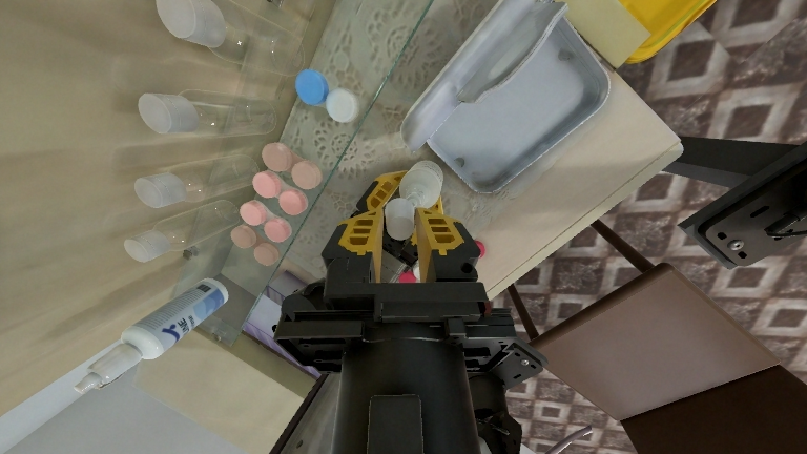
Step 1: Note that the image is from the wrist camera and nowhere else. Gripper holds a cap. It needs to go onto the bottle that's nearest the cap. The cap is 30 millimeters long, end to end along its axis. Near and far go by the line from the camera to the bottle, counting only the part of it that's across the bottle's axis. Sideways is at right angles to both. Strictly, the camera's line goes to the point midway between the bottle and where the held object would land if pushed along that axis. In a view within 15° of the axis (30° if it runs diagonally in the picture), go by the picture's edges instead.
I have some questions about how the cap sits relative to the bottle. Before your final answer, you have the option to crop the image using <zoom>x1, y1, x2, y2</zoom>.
<zoom>340, 140, 450, 250</zoom>
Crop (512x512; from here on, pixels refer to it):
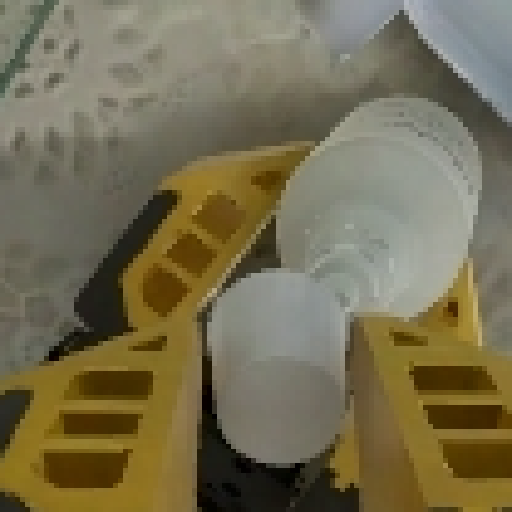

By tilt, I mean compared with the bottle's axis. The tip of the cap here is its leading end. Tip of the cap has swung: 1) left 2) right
1

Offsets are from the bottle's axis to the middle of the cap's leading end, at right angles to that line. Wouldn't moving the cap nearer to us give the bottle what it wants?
Yes

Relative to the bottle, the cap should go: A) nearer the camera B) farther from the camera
A

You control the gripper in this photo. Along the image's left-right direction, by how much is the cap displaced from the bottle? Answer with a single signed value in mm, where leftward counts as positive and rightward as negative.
+6.6 mm

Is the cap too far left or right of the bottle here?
left
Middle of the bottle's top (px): [334, 302]
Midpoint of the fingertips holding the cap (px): [279, 348]
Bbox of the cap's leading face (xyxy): [208, 268, 346, 393]
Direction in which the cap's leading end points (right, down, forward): [-0.03, -0.48, 0.88]

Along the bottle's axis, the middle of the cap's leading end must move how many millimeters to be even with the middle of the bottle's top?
Hard to tell from this far: about 0 to 21 mm. A closer look would help.
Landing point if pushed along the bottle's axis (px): [291, 308]
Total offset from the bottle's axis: 8.4 mm
